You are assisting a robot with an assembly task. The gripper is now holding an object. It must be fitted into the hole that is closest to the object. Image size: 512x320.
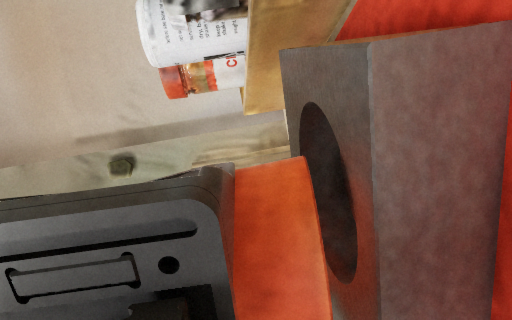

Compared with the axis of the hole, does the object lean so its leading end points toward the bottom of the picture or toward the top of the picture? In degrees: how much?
Down, 4°
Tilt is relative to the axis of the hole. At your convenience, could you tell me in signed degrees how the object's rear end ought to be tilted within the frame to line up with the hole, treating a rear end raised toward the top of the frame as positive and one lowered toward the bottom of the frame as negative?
-4°
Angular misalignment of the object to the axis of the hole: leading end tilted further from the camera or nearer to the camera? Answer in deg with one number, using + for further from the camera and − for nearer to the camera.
-8
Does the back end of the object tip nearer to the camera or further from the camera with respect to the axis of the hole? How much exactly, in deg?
Further, 8°
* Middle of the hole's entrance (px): (322, 190)
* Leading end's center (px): (316, 244)
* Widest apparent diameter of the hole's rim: 187 px
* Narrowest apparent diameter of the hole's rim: 45 px
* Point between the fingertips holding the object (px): (230, 241)
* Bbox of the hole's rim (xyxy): [299, 102, 357, 284]
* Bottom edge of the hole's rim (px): (342, 283)
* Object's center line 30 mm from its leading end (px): (245, 252)
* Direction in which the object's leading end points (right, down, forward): [0.99, -0.14, -0.09]
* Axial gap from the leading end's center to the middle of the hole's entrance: 0.64 cm
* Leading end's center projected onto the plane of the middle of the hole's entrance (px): (332, 241)
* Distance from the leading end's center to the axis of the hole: 2.10 cm
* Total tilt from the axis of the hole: 9°
